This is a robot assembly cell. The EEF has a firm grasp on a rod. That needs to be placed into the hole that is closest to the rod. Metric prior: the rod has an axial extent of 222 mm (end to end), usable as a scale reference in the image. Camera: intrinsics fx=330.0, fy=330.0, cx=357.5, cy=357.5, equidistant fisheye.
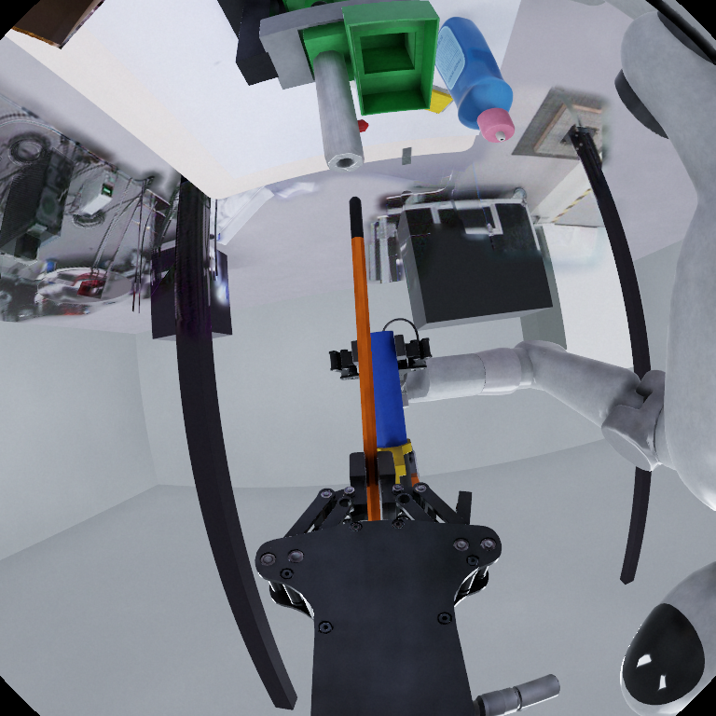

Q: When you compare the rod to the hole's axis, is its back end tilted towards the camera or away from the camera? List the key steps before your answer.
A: If it were straight, the rod would be seen about 61° from end-on
It's seen about 58° from end-on
Its back end leans 61 - 58 = 3° towards the camera, so its leading end points away from the camera
Answer: Towards

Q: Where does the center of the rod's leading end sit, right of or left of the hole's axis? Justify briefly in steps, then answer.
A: Leading end at (354, 197), hole at (345, 163)
Gap along the axis ≈ 27.6 mm
Pushed straight in, it lands at (348, 160)
Its miss has a component of 3.4 px right
Scale that way ≈ 1.63 px/mm
Offset = 3.4 / 1.63 = 2.1 mm
Answer: Right

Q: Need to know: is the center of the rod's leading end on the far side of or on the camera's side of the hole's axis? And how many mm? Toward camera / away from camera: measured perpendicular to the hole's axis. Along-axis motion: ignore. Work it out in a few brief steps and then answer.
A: Leading end at (354, 197), hole at (345, 163)
Gap along the axis ≈ 27.6 mm
Pushed straight in, it lands at (348, 160)
Its miss has a component of 2.1 px towards the camera
Scale that way ≈ 0.88 px/mm
Offset = 2.1 / 0.88 = 2.4 mm
Answer: Camera's side, 2.4 mm

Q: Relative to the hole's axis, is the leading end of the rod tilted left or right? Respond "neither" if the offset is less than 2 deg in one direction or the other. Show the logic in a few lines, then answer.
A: Leading end at (354, 197)
50 mm back along its center line: (359, 277)
If it were straight, that would be at (366, 277)
The difference has a component of 6.8 px left
At about 1.86 px/mm, that's 6.8 / 1.86 = 3.7 mm
Its back end leans asin(3.7 / 50) = 4° that way, so its leading end points right
Answer: Right
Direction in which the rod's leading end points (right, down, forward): [-0.06, -1.00, 0.07]
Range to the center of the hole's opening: 21.6 cm
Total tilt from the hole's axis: 5 deg
